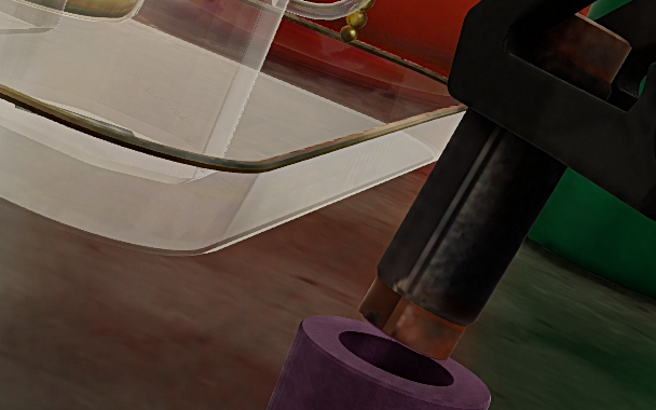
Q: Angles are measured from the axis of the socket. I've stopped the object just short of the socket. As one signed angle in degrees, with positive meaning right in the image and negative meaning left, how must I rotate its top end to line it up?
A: -8°
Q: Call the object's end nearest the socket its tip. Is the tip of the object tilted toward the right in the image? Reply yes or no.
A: no
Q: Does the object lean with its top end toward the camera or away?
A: away
